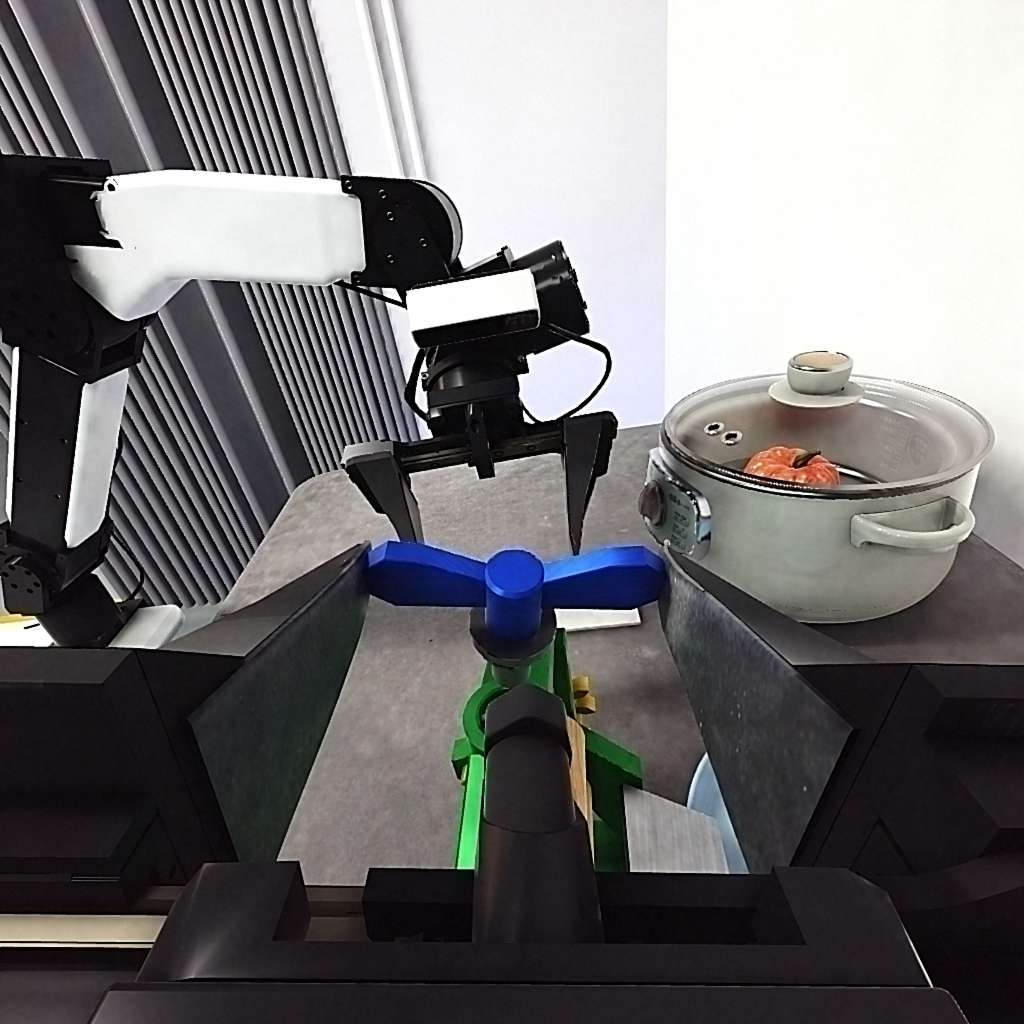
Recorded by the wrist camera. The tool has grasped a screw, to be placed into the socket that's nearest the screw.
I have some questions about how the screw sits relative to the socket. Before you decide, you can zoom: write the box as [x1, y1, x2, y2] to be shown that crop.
[380, 530, 680, 830]
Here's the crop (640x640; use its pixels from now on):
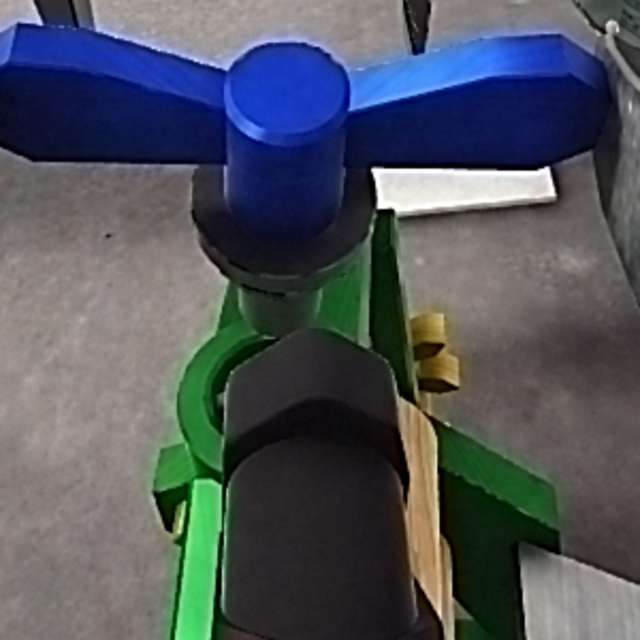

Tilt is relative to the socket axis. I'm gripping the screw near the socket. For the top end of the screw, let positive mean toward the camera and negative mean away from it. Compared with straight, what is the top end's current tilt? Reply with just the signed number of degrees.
16

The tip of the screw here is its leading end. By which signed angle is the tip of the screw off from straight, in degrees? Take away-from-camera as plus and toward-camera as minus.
+16°

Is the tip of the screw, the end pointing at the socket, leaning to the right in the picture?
No

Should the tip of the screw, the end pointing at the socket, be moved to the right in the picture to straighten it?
Yes

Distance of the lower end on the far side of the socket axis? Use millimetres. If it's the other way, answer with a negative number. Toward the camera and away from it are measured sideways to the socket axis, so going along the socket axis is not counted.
2.0

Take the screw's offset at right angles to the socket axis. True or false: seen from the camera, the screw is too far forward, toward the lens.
False

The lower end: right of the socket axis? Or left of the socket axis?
right

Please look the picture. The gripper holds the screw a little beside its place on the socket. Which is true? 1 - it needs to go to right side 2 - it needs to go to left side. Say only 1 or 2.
2
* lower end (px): [279, 303]
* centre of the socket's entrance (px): [272, 387]
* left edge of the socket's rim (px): [207, 404]
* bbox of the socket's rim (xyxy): [207, 334, 337, 446]
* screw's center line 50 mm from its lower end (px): [287, 98]
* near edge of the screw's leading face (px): [287, 342]
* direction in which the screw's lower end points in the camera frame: [-0.02, 0.69, 0.72]
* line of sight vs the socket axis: 38°
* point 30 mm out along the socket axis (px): [239, 248]
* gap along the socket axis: 15.2 mm
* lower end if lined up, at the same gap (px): [256, 320]
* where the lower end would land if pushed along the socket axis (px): [293, 370]
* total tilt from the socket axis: 17°
